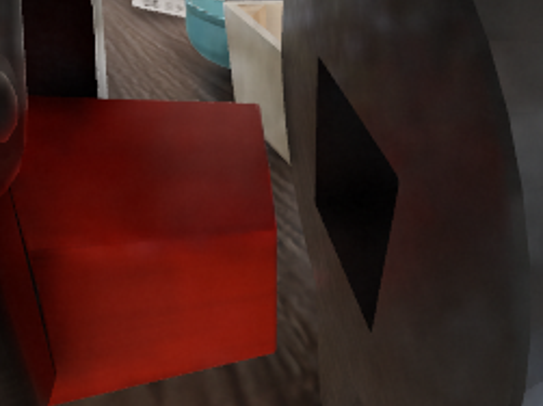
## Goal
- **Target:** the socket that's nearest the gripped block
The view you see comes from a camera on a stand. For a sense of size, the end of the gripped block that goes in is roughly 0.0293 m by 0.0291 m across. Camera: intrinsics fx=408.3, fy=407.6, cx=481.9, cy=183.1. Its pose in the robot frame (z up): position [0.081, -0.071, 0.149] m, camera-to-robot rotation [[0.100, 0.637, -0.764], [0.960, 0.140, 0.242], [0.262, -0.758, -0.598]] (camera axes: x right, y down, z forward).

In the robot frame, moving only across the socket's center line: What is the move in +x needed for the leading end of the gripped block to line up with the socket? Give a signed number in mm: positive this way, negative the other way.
0.0

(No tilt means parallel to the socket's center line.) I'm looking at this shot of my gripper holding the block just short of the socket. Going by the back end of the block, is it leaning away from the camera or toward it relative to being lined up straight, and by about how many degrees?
Away from the camera, 3°

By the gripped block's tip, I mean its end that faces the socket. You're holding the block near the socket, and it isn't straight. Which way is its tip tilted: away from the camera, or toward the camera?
toward

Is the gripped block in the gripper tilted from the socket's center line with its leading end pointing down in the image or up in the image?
Down

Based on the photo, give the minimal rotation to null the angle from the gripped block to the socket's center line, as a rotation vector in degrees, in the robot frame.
[2, 1, 7]

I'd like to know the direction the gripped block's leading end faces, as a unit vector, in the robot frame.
[-0.34, 0.94, -0.03]

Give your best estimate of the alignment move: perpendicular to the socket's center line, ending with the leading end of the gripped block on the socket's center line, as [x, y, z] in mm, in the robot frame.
[0.0, 0.0, 4.0]

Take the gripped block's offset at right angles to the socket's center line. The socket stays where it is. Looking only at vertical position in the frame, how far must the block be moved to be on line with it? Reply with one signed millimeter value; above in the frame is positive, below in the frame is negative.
+2.9 mm
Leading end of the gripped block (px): (269, 226)
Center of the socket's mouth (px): (344, 194)
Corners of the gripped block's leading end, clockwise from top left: (260, 99), (278, 229), (278, 354), (264, 224)
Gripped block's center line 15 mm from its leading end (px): (151, 237)
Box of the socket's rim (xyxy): [314, 52, 400, 335]
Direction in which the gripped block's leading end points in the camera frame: [0.86, -0.06, 0.51]
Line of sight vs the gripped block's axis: 87°
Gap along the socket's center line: 11.9 mm
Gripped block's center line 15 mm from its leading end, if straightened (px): (152, 249)
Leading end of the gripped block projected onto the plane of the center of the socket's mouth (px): (343, 211)
